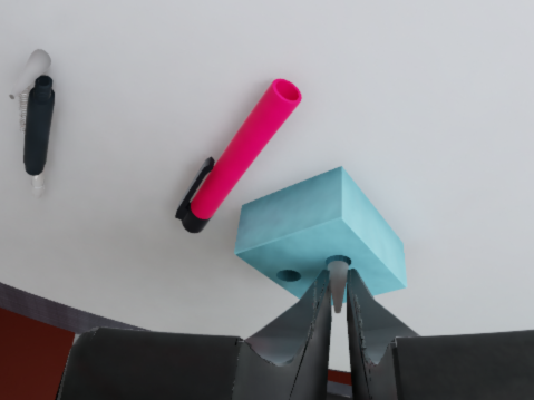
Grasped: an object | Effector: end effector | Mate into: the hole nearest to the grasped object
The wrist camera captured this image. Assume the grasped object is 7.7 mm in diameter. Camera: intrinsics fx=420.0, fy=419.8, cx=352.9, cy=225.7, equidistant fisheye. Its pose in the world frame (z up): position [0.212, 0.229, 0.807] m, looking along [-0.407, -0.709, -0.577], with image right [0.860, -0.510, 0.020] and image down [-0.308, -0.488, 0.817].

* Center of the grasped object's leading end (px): x=338, y=266
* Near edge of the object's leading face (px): x=338, y=260
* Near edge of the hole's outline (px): x=338, y=255
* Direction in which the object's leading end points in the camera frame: [-0.02, -0.79, 0.62]
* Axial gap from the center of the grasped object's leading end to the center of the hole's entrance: 0.0019 m
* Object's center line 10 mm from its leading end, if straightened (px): x=338, y=290
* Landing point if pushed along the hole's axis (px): x=338, y=262
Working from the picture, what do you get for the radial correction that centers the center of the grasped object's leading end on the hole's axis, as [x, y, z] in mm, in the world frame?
[0.1, 0.0, 0.0]
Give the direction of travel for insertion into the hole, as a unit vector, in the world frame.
[0.00, 0.00, -1.00]
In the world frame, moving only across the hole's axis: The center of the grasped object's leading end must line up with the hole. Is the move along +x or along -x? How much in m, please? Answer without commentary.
0.0001 m +x
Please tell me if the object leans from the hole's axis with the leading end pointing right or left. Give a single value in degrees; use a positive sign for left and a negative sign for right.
0
